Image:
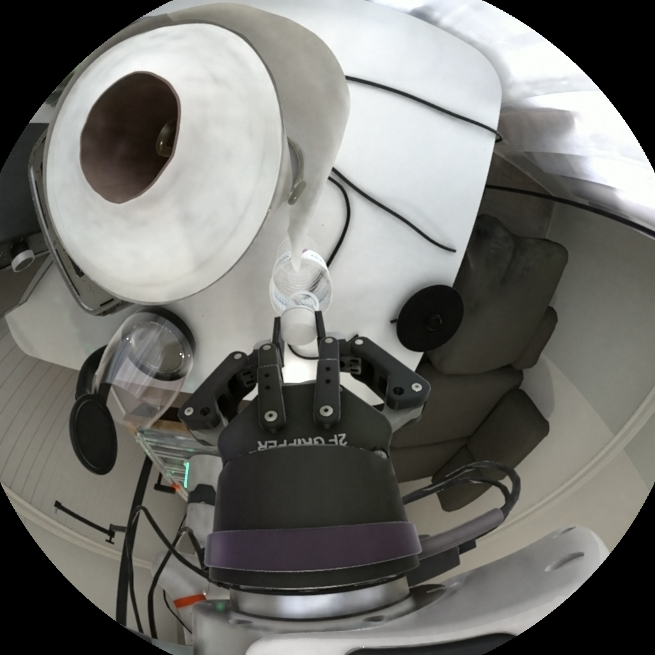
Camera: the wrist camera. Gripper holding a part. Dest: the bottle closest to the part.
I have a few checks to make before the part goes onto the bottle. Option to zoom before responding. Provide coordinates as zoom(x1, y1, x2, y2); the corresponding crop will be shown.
zoom(250, 270, 350, 370)
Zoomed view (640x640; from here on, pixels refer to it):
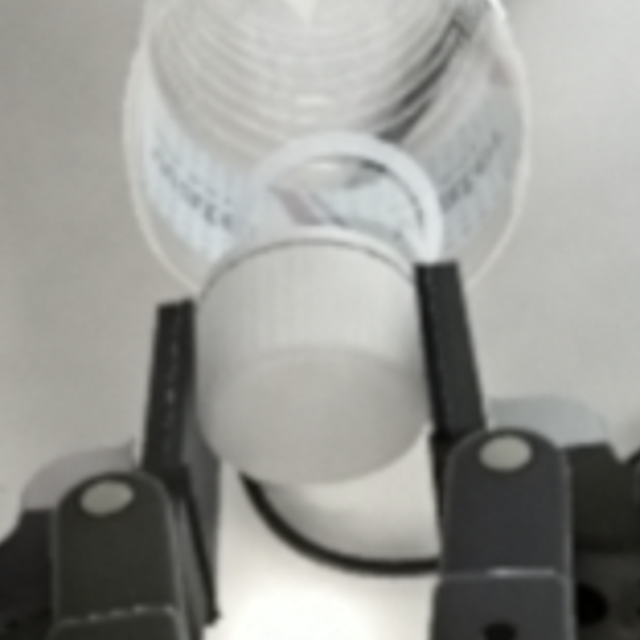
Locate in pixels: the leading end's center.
[308, 305]
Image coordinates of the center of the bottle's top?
[343, 294]
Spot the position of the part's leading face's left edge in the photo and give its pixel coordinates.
[197, 312]
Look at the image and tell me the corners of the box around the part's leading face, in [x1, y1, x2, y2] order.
[197, 226, 420, 377]
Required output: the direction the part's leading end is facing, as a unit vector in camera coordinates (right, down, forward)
[-0.11, -0.76, 0.64]
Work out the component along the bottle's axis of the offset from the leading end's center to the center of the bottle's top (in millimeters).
5.9 mm
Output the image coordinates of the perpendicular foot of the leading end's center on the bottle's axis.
[345, 317]
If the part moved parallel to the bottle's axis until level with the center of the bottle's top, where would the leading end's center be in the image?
[307, 282]
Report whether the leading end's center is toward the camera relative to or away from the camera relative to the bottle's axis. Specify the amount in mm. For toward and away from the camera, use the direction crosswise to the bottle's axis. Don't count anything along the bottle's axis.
toward, 2.1 mm
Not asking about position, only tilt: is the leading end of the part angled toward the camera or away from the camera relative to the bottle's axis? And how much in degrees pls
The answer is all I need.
toward, 18°
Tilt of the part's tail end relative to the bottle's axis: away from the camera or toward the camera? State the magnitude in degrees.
away, 18°
